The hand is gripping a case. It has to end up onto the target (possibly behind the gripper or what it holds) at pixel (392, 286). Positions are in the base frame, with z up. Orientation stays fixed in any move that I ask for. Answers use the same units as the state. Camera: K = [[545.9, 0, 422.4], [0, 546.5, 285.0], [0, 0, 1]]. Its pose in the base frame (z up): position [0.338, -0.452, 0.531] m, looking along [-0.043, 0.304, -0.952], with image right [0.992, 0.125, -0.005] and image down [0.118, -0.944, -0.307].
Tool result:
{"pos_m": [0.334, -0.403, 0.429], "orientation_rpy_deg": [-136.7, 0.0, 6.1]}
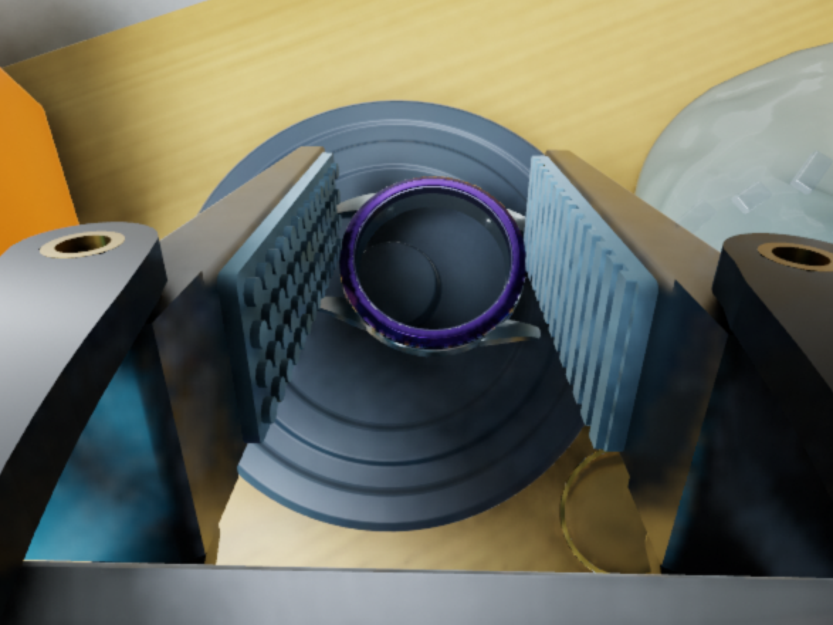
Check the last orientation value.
[-136.7, 0.0, 6.1]

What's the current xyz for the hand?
[0.334, -0.403, 0.429]
